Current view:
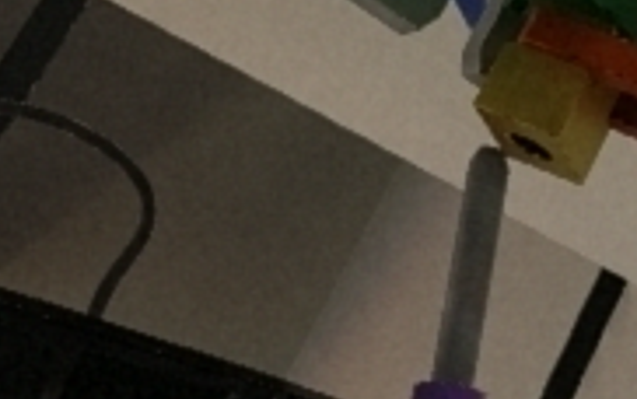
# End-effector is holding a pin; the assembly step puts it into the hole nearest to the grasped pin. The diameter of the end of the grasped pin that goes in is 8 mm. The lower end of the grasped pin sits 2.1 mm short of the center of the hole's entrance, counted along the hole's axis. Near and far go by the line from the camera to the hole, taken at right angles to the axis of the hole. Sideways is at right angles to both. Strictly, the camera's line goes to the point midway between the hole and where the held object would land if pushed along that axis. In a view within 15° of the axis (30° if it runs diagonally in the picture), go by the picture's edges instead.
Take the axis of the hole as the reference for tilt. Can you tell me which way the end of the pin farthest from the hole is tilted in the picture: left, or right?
Right
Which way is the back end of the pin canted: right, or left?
It's canted right.
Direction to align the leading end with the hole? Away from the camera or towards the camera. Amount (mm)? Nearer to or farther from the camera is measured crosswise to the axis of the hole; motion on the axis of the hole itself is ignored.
Can't tell exactly from this view: somewhere between 12 mm towards and 1 mm towards. I'd look again from closer, or from another side.
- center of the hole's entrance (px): (529, 146)
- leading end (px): (492, 149)
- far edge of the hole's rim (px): (526, 152)
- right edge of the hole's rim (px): (550, 157)
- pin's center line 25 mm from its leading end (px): (473, 261)
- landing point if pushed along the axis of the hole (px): (496, 140)
